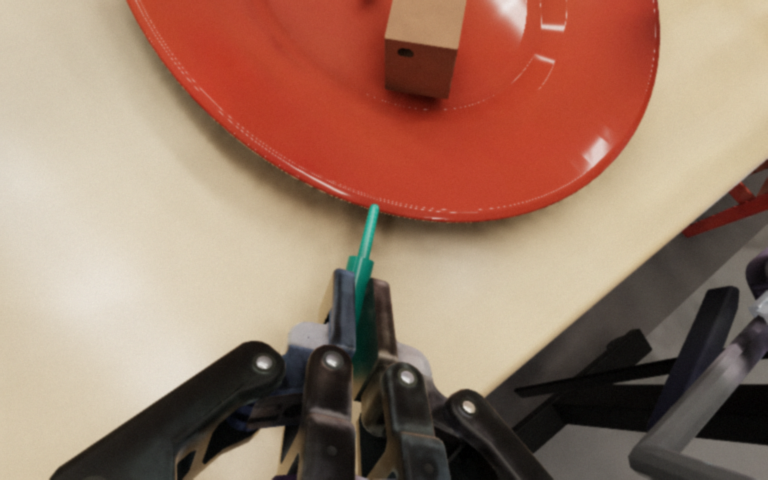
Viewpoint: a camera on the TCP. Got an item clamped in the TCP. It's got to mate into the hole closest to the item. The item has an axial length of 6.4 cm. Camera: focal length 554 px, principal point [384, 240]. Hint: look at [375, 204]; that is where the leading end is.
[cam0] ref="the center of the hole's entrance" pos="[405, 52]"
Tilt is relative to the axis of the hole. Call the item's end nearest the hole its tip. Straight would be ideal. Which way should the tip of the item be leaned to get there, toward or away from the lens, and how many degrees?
Away from the lens, 2°
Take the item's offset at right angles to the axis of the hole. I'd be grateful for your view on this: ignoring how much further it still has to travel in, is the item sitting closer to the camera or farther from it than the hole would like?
farther
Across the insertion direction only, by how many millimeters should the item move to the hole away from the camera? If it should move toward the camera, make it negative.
-4.8 mm
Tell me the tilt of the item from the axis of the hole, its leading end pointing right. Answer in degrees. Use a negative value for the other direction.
+1
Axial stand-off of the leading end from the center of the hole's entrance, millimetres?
64.5 mm
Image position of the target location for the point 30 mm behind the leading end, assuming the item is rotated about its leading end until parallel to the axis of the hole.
[359, 281]
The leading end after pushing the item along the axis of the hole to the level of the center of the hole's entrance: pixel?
[405, 60]
